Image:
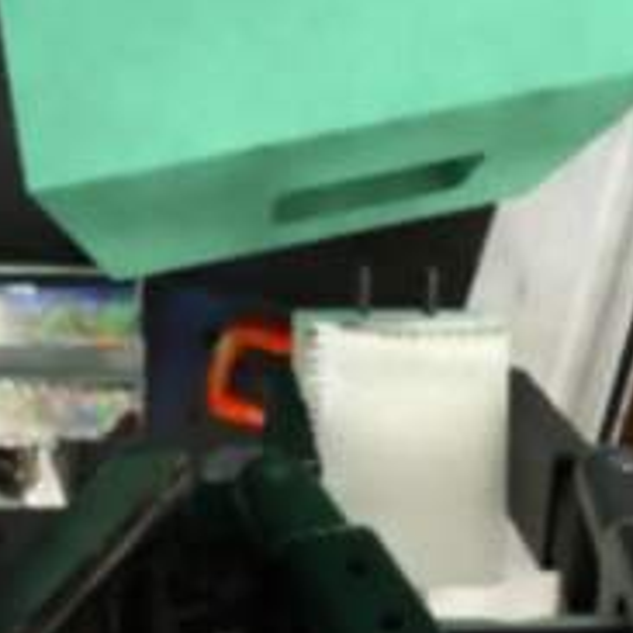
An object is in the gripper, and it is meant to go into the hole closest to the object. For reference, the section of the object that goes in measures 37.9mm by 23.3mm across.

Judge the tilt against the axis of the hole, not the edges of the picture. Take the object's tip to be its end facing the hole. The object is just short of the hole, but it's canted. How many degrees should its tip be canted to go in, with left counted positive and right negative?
+14°
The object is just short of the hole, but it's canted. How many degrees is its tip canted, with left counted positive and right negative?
-14°
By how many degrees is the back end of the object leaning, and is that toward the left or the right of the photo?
14°, toward the left.
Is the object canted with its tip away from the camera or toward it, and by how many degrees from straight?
Tip toward the camera, 10°
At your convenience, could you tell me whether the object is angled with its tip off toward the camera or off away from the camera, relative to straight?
Toward
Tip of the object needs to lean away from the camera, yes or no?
Yes
